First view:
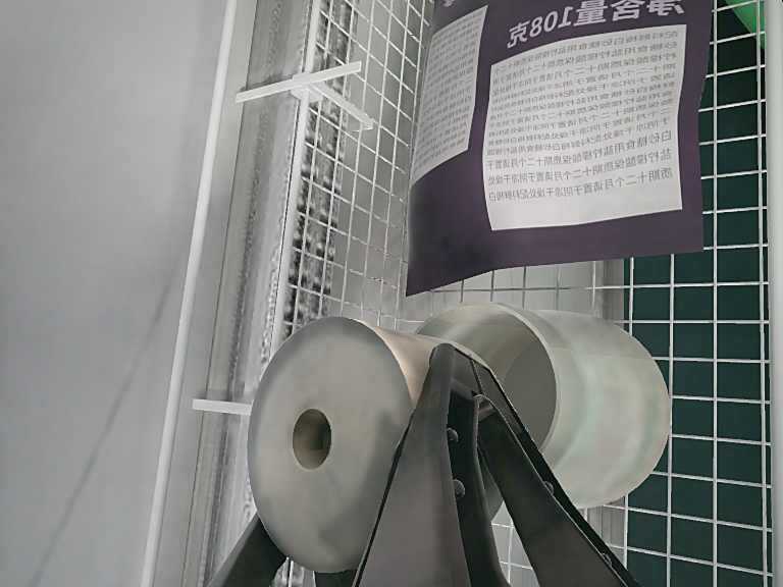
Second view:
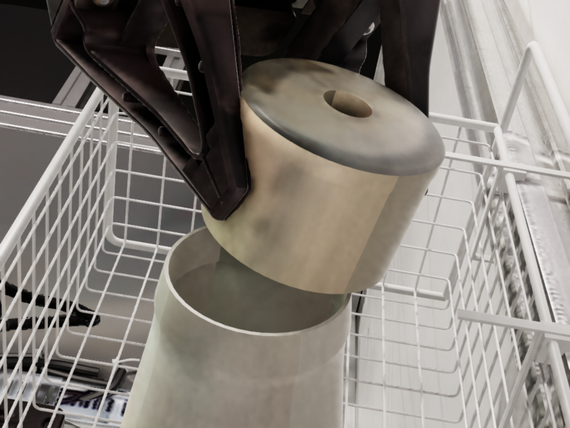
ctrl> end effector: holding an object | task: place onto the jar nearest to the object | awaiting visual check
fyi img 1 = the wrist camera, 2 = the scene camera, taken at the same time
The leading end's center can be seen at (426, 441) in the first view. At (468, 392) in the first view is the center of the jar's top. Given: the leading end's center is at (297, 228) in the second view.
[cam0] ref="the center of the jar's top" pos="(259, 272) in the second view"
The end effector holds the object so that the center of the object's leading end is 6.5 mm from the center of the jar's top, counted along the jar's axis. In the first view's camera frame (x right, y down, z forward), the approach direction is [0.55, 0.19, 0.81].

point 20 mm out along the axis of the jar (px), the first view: (428, 386)
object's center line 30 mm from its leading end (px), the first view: (334, 439)
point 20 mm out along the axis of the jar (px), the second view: (271, 203)
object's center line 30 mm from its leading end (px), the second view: (338, 126)
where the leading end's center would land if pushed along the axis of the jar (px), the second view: (292, 249)
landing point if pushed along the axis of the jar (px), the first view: (439, 441)
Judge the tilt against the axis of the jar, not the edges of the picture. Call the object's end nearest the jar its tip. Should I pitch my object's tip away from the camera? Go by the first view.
Yes.
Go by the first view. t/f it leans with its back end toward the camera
false
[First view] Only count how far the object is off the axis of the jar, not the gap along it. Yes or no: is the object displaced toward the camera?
No
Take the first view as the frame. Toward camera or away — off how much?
7.4 mm away from the camera.
